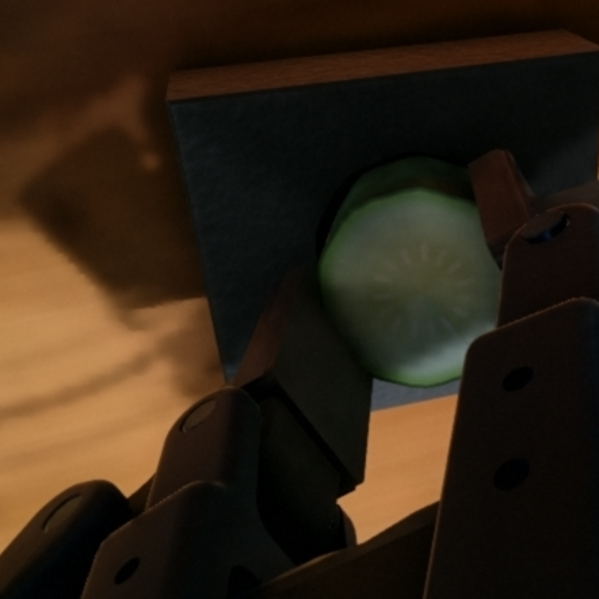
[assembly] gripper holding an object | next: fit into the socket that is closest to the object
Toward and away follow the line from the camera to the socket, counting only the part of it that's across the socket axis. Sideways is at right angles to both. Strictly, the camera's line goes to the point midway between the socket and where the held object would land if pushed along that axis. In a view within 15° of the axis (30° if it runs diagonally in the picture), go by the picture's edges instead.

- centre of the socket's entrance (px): (414, 246)
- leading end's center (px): (424, 249)
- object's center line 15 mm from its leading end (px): (423, 280)
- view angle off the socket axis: 31°
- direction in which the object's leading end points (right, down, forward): [0.03, -0.35, 0.94]
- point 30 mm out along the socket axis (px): (459, 329)
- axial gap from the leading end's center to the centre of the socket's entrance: 7 mm
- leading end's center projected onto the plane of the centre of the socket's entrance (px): (415, 233)
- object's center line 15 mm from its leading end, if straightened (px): (446, 288)
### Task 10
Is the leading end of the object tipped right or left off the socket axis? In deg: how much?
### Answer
right, 11°
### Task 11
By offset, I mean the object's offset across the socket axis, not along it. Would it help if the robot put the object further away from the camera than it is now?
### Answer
Yes
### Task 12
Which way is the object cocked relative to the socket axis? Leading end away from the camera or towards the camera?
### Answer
away
